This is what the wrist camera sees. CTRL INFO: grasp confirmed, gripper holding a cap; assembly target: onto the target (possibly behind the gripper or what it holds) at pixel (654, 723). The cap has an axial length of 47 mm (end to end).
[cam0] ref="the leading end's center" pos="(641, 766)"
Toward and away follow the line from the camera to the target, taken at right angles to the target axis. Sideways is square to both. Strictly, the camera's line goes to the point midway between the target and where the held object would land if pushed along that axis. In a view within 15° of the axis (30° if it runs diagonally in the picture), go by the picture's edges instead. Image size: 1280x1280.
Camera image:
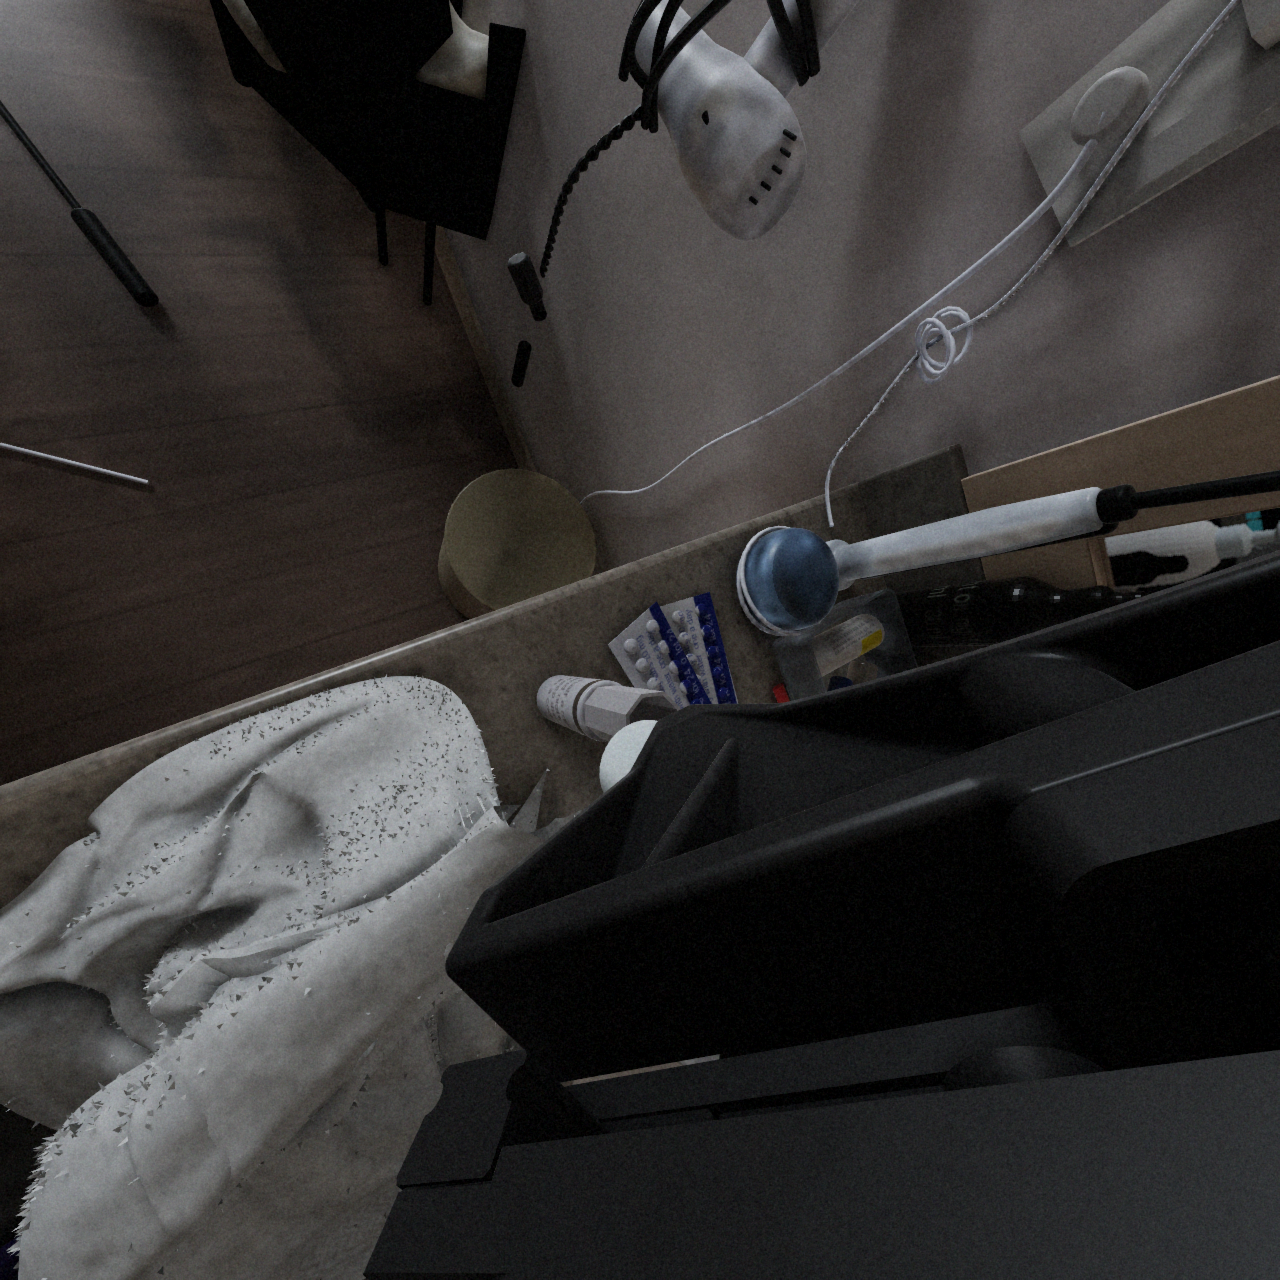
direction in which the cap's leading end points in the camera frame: [-0.43, 0.03, 0.90]
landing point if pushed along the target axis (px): (615, 754)

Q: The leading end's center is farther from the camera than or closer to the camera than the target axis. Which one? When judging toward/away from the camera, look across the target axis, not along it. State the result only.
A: closer

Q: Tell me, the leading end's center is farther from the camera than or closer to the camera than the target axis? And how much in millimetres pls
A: closer, 11.0 mm

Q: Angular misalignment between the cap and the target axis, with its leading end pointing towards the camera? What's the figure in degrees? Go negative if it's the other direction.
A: -1.0
